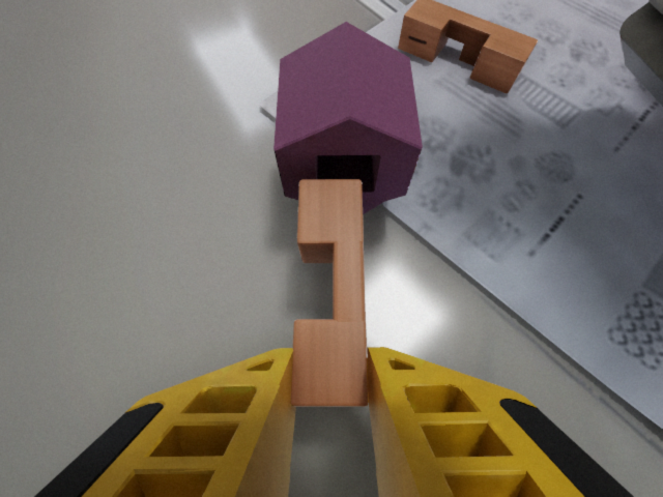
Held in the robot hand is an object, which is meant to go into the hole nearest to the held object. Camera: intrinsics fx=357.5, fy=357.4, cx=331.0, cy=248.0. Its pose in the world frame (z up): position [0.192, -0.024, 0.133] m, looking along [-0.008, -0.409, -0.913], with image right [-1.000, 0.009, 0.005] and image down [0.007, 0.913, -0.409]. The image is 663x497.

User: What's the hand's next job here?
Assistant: Swing the object's rear end 4 deg nearer to the camera, pivoting on its leading end. Move the object 5.2 mm to the right. Then guide it straight in.
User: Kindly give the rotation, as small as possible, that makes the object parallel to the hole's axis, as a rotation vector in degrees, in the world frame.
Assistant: [4, 0, 1]
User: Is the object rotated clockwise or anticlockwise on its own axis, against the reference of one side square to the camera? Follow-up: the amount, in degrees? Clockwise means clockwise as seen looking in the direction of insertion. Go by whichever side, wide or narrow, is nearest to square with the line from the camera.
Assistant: anticlockwise, 1 deg
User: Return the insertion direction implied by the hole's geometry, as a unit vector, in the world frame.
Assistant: [0.00, -1.00, 0.00]
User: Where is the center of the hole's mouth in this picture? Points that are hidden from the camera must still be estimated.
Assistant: [346, 175]
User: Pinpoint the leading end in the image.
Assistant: [330, 193]
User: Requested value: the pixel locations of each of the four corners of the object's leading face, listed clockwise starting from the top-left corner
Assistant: [298, 178], [362, 177], [358, 206], [304, 206]
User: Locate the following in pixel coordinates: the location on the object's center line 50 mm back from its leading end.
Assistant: [330, 356]
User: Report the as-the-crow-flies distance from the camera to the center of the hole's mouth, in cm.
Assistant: 11.9 cm
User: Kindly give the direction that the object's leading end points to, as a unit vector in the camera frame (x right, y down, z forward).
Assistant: [0.00, -0.94, 0.35]
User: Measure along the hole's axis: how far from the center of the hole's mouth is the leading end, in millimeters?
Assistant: 6.7 mm
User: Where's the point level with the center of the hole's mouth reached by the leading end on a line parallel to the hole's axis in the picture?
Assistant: [330, 176]
